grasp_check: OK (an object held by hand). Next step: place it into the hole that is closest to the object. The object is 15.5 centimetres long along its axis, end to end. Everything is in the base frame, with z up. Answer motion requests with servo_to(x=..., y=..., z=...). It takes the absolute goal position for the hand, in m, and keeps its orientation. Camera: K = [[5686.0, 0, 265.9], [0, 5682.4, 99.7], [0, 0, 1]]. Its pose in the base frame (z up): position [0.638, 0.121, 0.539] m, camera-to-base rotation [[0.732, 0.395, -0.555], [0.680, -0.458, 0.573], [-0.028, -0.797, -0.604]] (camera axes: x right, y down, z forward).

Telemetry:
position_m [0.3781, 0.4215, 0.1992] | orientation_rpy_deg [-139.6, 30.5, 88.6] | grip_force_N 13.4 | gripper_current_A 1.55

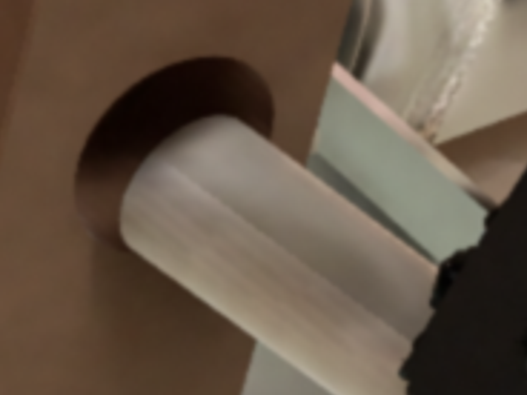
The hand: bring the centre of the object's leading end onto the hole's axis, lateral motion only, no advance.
servo_to(x=0.3783, y=0.4221, z=0.2009)

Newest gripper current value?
1.55 A
